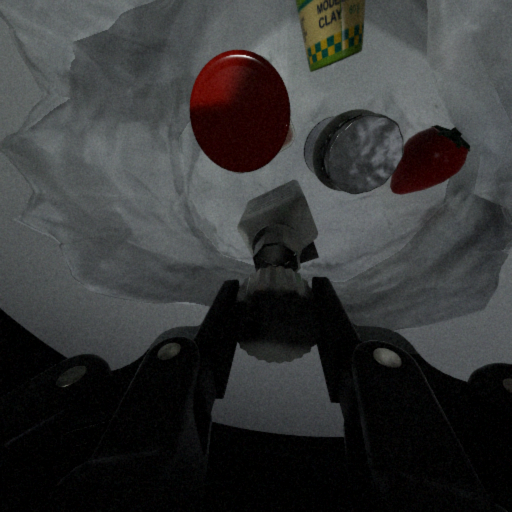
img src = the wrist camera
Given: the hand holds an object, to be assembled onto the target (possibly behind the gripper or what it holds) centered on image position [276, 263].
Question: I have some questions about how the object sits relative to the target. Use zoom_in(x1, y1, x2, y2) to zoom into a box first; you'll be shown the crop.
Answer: zoom_in(190, 210, 350, 370)
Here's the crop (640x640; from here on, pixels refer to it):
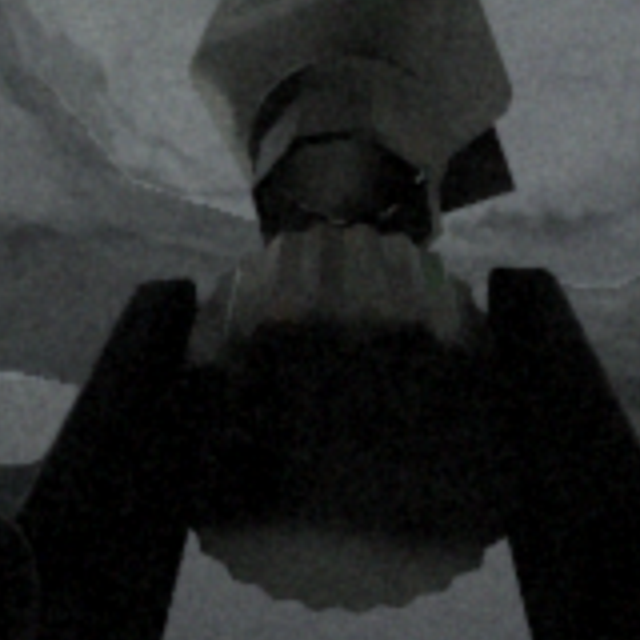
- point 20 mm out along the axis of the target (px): x=347, y=302
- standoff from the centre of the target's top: 31 mm

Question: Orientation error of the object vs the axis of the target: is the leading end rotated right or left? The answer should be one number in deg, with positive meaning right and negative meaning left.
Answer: -1
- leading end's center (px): x=340, y=362
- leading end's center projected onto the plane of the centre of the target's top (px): x=343, y=212
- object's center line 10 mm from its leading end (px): x=340, y=415

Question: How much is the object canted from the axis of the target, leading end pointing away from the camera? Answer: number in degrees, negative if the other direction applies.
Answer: +12

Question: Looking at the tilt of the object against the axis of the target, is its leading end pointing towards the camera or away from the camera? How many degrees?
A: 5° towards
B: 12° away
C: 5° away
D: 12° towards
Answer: B
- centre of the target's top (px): x=347, y=213
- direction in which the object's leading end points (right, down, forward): [0.09, -0.32, 0.94]
